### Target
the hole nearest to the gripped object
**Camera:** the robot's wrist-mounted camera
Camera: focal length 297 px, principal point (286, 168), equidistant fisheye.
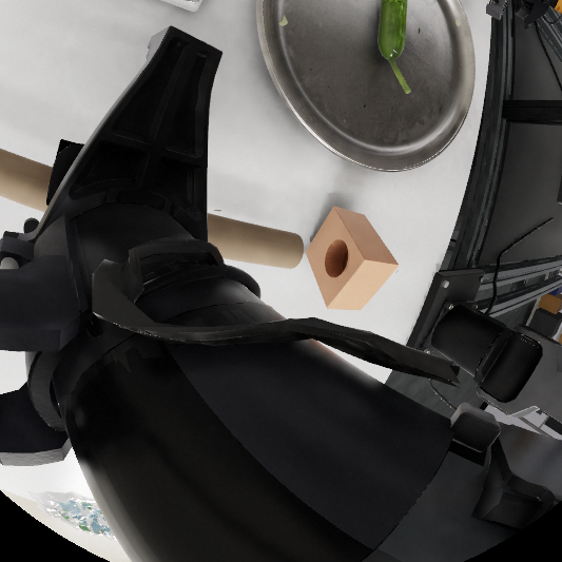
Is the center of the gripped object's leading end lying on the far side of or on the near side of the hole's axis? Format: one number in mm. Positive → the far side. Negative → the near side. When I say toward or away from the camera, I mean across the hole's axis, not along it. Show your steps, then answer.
Leading end at (294, 251), hole at (335, 258)
Gap along the axis ≈ 33.3 mm
Pushed straight in, it lands at (333, 258)
Its miss has a component of 2.6 px to the far side
Scale that way ≈ 0.76 px/mm
Offset = 2.6 / 0.76 = 3.4 mm
So: 3.4
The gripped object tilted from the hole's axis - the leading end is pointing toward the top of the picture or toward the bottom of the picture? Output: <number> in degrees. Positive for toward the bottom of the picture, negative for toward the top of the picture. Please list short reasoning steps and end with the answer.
Leading end at (294, 251)
50 mm back along its center line: (229, 239)
If it were straight, that would be at (227, 236)
The difference has a component of 1.9 px toward the bottom of the picture
At about 1.55 px/mm, that's 1.9 / 1.55 = 1.2 mm
Its back end leans asin(1.2 / 50) = 1° that way, so its leading end points toward the top of the picture
So: -1
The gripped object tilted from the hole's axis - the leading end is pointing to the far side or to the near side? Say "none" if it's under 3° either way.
Far side
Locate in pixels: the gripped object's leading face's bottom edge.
(291, 268)
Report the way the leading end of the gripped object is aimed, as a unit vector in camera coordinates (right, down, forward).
[0.84, 0.28, 0.47]
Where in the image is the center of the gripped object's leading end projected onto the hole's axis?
(297, 251)
